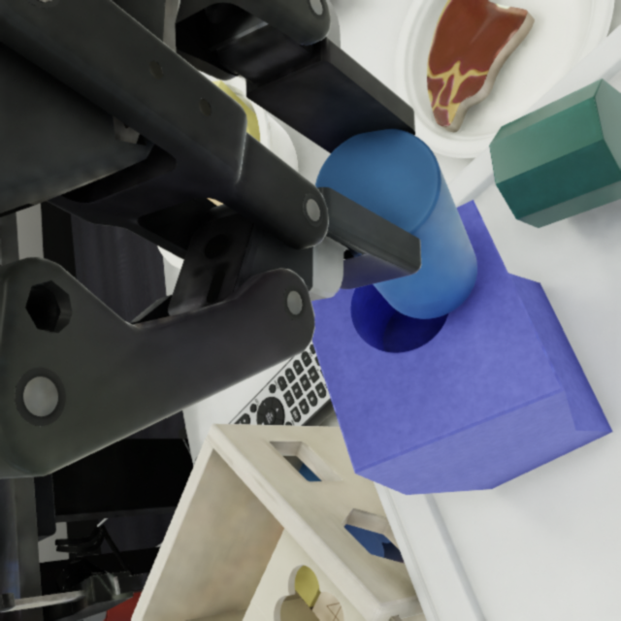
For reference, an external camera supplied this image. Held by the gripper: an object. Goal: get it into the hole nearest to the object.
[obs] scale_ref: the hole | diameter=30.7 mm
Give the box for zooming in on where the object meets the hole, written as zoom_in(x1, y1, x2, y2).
zoom_in(300, 130, 570, 400)
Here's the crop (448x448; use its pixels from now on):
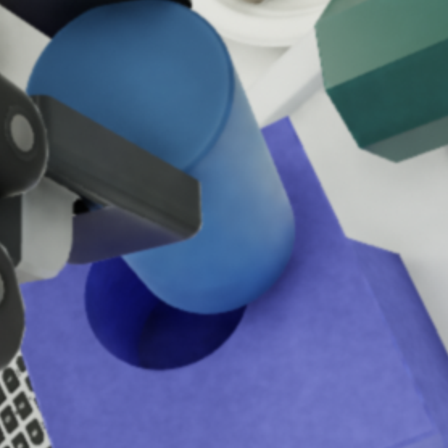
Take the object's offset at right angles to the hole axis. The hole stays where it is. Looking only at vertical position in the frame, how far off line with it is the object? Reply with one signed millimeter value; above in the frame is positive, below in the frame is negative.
+8 mm
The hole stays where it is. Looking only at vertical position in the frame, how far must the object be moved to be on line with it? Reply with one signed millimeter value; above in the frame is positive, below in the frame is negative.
-8 mm
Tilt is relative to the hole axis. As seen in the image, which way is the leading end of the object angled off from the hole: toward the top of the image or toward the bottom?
top
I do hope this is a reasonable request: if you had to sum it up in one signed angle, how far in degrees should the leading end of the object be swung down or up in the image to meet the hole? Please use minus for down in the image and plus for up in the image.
-3°
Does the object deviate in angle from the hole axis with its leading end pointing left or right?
Left
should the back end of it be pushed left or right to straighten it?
left
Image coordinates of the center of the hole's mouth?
(165, 288)
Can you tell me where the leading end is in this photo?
(212, 235)
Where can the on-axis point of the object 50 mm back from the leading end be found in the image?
(144, 122)
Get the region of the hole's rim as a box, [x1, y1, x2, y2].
[84, 209, 249, 370]
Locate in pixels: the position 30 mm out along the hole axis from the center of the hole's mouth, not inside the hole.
(116, 225)
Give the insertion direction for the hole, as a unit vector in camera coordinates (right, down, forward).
[0.36, 0.32, 0.87]
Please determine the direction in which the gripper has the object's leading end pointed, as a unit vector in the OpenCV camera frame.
[0.34, 0.28, 0.90]
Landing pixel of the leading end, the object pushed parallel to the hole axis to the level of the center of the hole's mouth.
(214, 238)
